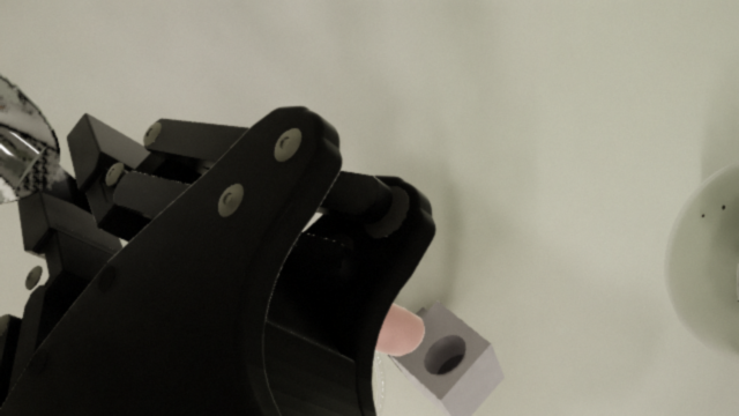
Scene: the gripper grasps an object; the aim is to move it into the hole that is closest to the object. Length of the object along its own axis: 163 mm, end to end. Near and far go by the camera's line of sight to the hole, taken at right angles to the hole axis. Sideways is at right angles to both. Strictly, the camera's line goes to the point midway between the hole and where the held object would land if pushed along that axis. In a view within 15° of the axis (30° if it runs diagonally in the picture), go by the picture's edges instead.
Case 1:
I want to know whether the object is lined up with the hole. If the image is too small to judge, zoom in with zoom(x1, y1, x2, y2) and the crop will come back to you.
zoom(370, 266, 520, 416)
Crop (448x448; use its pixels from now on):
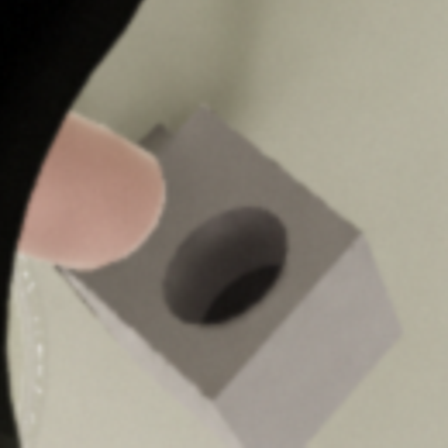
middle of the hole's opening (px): (225, 265)
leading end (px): (135, 220)
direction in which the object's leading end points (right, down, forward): [0.57, 0.36, 0.74]
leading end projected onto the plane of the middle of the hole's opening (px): (200, 320)
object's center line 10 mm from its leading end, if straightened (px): (114, 187)
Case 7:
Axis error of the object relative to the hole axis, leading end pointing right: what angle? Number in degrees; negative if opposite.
19
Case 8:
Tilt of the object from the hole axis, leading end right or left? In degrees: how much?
right, 19°
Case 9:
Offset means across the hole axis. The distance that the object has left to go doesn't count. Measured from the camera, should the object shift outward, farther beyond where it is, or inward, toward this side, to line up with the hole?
Outward
